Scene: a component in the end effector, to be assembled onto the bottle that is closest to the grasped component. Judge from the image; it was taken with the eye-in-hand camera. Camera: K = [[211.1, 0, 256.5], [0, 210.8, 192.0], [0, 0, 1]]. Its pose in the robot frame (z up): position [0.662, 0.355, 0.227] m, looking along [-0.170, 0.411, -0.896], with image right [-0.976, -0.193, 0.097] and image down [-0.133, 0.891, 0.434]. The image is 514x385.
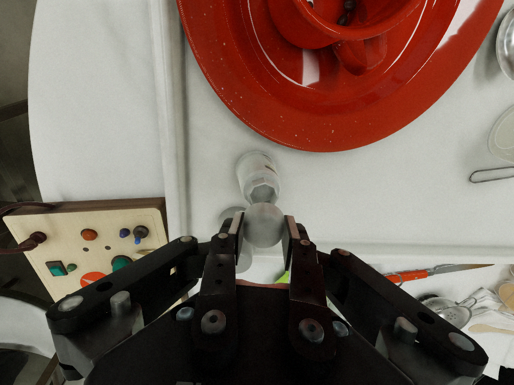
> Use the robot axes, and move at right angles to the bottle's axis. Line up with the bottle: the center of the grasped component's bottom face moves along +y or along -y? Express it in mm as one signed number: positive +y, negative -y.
-9.0

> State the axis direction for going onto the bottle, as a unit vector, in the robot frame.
[0.00, 0.00, -1.00]

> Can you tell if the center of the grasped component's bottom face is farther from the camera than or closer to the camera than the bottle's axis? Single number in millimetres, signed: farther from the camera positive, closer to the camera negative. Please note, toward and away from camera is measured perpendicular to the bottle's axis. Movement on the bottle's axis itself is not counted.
7.7

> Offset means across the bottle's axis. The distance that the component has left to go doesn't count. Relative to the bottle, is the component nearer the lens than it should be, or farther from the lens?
Farther

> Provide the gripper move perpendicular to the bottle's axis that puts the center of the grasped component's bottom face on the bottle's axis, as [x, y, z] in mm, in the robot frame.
[-1.1, -9.0, 0.0]

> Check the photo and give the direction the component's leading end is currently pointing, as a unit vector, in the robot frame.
[-0.15, 0.00, -0.99]
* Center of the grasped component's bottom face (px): (263, 221)
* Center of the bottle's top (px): (263, 197)
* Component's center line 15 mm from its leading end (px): (262, 233)
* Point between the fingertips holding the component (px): (262, 225)
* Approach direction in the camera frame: [-0.10, -0.43, 0.90]
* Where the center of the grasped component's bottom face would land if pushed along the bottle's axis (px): (259, 206)
